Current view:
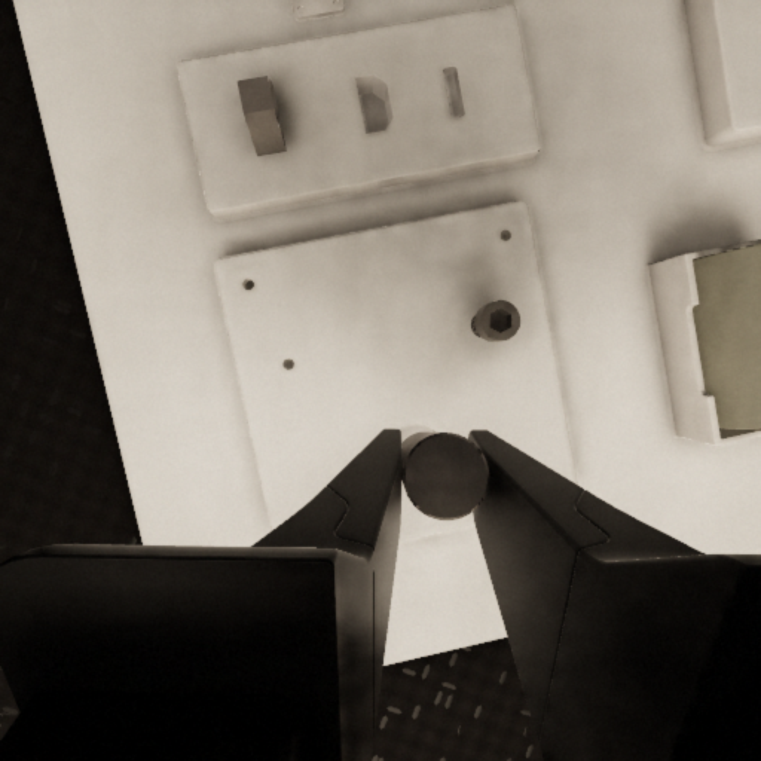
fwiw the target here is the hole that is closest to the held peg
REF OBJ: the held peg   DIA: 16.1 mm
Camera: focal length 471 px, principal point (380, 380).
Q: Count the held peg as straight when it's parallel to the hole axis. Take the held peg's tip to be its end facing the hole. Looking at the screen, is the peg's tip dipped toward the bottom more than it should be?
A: Yes
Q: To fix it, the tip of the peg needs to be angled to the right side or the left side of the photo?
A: It needs to be angled to the left side.
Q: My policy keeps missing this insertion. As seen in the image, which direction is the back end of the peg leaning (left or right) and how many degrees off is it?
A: Left, 4 degrees
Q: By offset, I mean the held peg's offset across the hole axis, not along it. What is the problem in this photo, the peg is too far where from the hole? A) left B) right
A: A
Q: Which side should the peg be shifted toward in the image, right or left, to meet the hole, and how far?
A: Right, 1.5 mm
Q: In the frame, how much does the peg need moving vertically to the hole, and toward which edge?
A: 2.2 mm, toward the bottom edge
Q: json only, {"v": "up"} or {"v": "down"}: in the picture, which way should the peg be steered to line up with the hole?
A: {"v": "down"}
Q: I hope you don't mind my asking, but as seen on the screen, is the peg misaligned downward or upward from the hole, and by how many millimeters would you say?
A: Upward, 2.2 mm
